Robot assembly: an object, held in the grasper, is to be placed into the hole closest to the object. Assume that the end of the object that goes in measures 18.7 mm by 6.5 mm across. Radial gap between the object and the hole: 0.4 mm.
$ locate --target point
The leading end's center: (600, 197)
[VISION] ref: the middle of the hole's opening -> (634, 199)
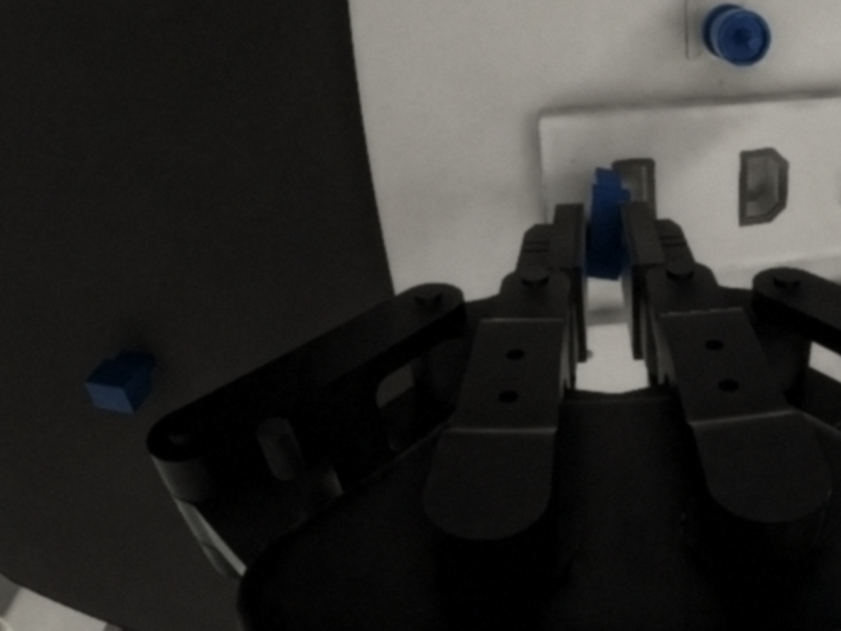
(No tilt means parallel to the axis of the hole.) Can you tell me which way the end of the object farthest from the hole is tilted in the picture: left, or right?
Left

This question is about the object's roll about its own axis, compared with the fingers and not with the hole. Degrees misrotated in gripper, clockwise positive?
+13°

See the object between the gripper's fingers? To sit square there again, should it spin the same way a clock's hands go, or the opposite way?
It should spin the opposite way to a clock's hands, by 13°.

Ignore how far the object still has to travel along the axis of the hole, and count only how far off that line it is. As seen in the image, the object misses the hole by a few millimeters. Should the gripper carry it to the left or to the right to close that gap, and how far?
To the right, 9 mm

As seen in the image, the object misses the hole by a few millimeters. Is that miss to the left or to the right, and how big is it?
To the left, 9 mm

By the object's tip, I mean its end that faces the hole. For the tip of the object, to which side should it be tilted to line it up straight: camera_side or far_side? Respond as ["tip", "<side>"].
["tip", "far_side"]

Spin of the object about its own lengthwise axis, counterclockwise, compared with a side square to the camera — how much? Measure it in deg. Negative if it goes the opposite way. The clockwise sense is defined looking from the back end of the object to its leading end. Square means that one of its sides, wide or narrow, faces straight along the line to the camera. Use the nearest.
-14

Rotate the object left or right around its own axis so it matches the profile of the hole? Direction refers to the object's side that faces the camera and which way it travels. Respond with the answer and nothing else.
Left

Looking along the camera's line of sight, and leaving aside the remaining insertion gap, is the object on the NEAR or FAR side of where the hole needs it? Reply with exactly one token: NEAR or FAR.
NEAR

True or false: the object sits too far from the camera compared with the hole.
False

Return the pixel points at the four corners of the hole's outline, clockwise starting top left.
(619, 167), (646, 165), (649, 230), (622, 232)

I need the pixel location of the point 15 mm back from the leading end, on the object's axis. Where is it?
(602, 233)

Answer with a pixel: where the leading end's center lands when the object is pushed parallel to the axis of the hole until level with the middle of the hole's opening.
(599, 190)
